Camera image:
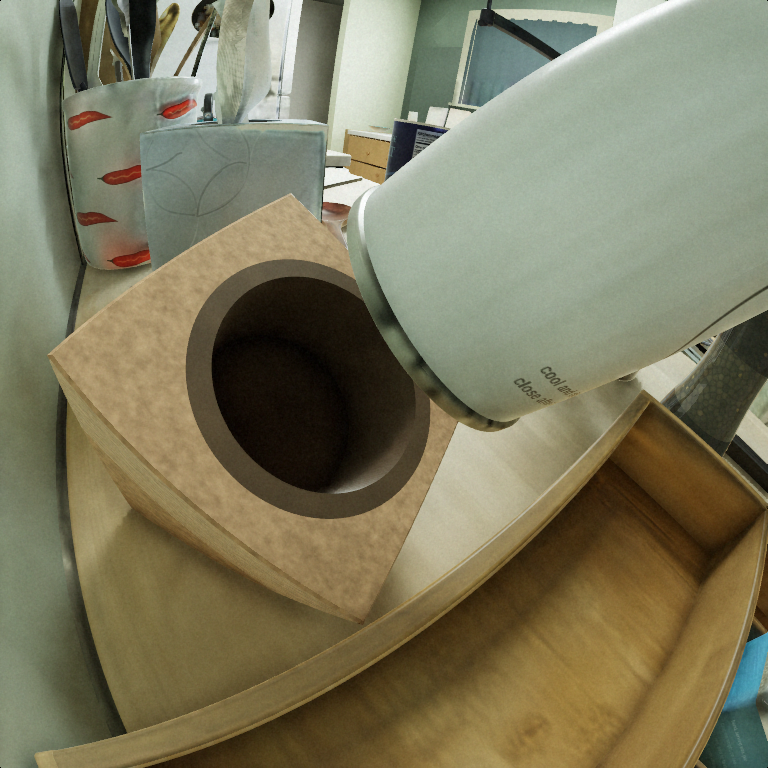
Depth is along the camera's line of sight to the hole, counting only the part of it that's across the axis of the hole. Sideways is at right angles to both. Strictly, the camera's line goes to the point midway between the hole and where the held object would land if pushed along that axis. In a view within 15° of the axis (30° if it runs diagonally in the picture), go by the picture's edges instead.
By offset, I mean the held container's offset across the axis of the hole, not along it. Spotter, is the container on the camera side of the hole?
No

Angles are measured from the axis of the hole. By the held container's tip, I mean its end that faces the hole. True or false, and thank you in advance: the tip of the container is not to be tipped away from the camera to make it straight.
False

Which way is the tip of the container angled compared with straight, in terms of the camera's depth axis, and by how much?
Toward the camera, 8°

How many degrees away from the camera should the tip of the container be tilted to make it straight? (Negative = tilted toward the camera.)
8°
